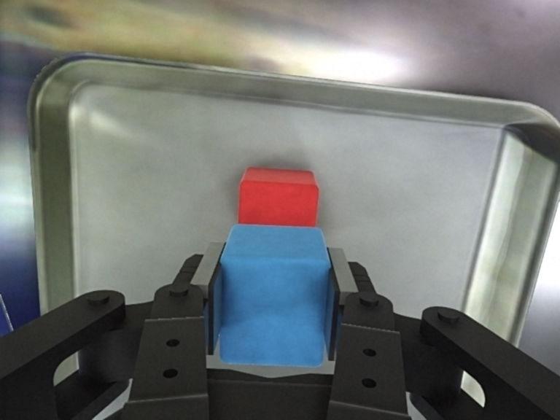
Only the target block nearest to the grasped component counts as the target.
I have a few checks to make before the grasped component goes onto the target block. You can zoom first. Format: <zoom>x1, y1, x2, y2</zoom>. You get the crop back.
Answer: <zoom>140, 100, 370, 330</zoom>
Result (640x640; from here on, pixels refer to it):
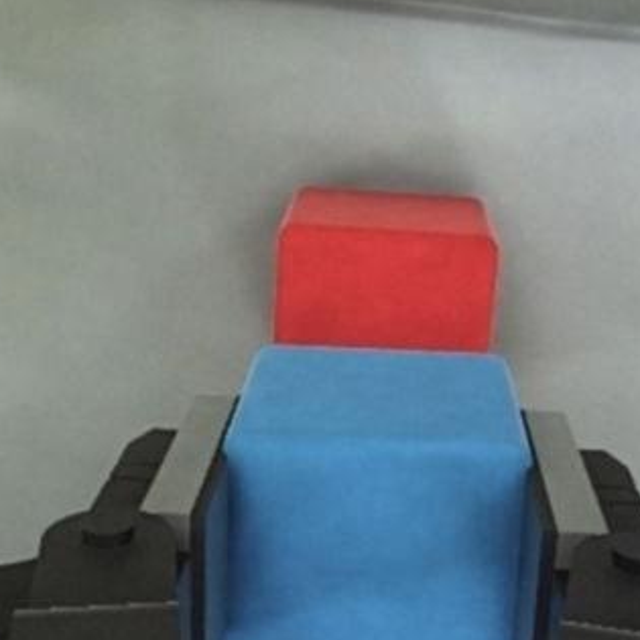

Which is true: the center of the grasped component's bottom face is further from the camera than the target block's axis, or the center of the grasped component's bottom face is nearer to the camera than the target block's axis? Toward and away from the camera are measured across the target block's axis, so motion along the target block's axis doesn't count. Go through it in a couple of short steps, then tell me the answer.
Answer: Leading end at (377, 473), target block at (381, 351)
Gap along the axis ≈ 32.3 mm
Pushed straight on, it lands at (380, 392)
Its miss has a component of 41.4 px further from the camera
Scale that way ≈ 5.7 px/mm
Offset = 41.4 / 5.7 = 7.3 mm
Answer: Further

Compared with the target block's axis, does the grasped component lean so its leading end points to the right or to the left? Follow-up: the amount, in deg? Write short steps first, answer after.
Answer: Leading end at (377, 473)
30 mm back along its center line: (372, 578)
If it were straight, that would be at (373, 579)
The difference has a component of 1.2 px to the left
At about 8.56 px/mm, that's 1.2 / 8.56 = 0.1 mm
Its back end leans asin(0.1 / 30) = 0° that way
Answer: 0 deg

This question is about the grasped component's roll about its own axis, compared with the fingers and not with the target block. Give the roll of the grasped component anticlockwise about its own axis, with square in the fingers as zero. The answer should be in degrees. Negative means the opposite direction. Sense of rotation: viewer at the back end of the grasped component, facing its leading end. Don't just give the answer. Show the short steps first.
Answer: Across its leading end, its midline runs from (257, 468) to (497, 478)
Square in the fingers, that would run from (257, 467) to (497, 479)
So it's rolled about 0°
Answer: 0
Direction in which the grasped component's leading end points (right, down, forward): [0.01, -0.28, 0.96]
